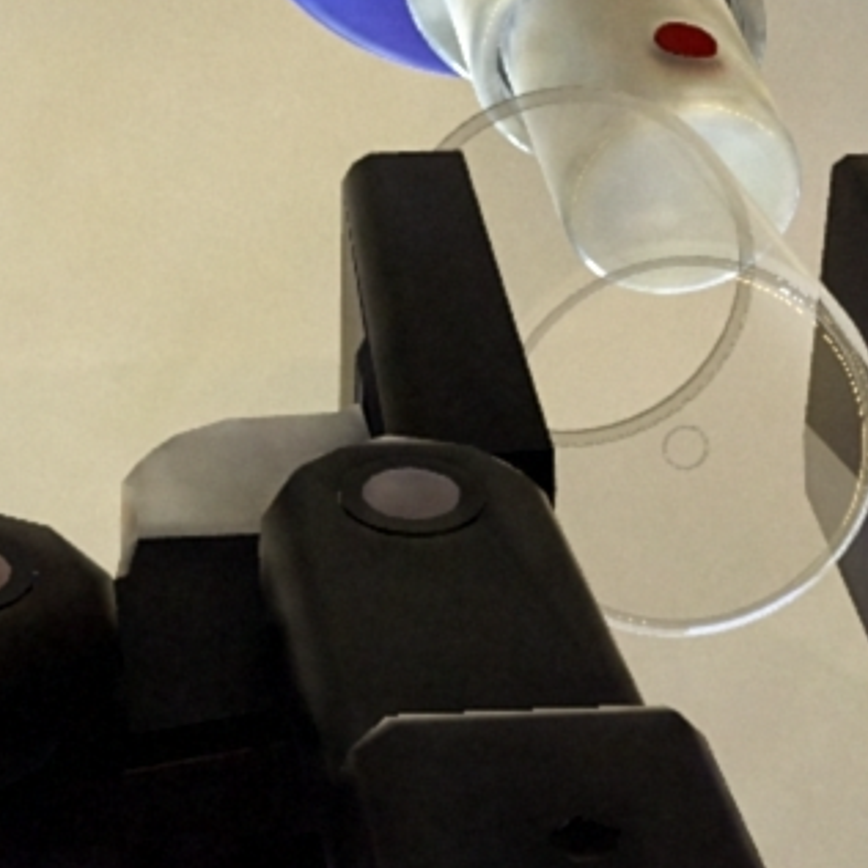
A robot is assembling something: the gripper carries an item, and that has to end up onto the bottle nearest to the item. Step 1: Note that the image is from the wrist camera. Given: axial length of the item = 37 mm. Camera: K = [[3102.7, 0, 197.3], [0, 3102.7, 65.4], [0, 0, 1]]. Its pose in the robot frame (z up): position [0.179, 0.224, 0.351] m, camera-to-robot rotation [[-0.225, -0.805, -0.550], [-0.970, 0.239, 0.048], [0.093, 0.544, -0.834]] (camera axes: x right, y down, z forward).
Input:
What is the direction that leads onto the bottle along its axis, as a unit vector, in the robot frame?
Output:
[0.00, 0.00, -1.00]

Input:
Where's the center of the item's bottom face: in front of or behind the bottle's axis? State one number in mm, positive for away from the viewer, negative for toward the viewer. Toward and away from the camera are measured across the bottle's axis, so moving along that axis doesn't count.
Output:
-5.4

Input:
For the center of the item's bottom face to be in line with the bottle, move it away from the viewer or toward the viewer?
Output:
Away

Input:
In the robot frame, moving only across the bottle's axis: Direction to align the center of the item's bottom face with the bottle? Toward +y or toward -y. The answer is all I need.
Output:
-y

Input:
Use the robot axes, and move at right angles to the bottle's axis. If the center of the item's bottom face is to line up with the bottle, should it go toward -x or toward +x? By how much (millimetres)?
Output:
-x, 4.4 mm

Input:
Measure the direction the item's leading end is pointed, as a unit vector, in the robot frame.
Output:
[-0.38, 0.04, -0.92]

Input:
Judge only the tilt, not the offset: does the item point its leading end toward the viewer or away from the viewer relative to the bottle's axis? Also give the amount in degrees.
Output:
Away, 22.0°

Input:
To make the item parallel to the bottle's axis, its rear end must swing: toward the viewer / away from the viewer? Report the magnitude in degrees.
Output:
Away, 22.0°

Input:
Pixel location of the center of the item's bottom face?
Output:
(570, 266)

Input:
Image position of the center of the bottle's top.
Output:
(684, 202)

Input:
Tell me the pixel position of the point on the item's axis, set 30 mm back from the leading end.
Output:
(660, 408)

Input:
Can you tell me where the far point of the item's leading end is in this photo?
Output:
(635, 429)

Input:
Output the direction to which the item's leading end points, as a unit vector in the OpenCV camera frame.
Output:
[-0.04, -0.19, 0.98]

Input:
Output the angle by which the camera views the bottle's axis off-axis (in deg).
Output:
38.3°

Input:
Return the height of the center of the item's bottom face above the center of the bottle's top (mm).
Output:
9.3 mm

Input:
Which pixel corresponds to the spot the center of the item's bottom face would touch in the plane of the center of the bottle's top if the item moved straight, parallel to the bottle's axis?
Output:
(542, 181)
